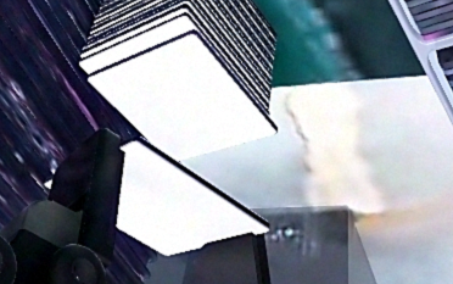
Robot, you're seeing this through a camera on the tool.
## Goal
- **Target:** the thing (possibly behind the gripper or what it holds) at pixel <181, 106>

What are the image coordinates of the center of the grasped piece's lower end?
(154, 199)

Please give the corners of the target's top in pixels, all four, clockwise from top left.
(84, 78), (194, 31), (279, 134), (171, 164)

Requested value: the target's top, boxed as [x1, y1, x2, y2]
[84, 31, 279, 164]

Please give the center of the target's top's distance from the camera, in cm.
18.5 cm

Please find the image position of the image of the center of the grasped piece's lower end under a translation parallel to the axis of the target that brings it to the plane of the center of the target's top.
(182, 106)

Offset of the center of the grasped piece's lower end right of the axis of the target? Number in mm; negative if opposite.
0

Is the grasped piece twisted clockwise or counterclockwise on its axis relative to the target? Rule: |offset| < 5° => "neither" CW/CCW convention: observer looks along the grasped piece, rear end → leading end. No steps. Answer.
counterclockwise

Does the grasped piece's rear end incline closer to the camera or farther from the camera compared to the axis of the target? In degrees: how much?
6° farther

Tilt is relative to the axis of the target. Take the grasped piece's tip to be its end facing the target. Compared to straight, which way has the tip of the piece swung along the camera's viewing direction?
Toward the camera

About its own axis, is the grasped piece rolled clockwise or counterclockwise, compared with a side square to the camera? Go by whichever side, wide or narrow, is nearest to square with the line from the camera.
clockwise

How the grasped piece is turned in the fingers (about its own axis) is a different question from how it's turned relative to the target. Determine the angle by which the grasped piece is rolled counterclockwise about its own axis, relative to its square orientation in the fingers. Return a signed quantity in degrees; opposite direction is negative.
0

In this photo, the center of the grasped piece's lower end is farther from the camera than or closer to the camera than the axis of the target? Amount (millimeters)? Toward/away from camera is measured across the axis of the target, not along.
0 mm
